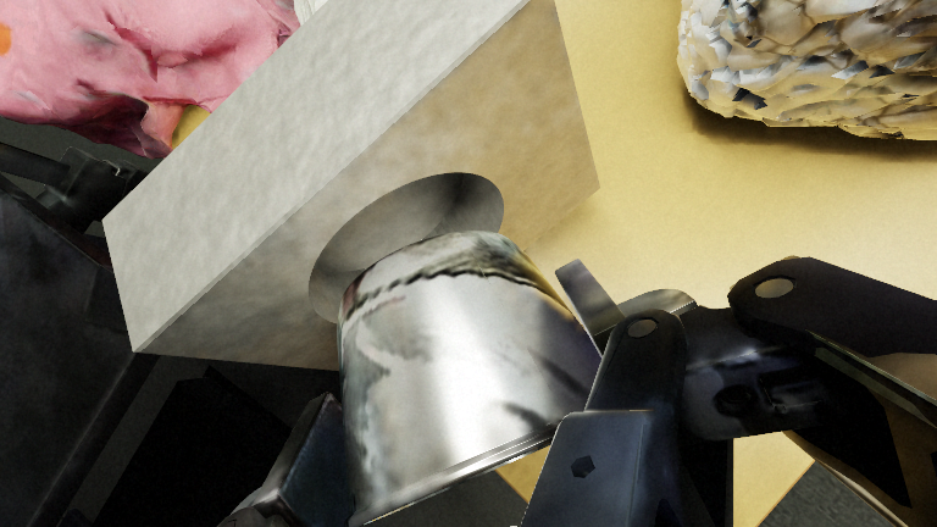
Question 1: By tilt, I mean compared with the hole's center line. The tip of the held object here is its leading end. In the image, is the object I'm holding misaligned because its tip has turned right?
Yes
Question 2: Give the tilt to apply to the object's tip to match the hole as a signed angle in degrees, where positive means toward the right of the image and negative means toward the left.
-11°
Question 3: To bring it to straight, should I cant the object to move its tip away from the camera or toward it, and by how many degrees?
Tip away from the camera, 2°
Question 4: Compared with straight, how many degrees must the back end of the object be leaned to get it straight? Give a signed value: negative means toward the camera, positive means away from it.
-2°
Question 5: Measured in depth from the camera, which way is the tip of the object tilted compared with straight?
Toward the camera
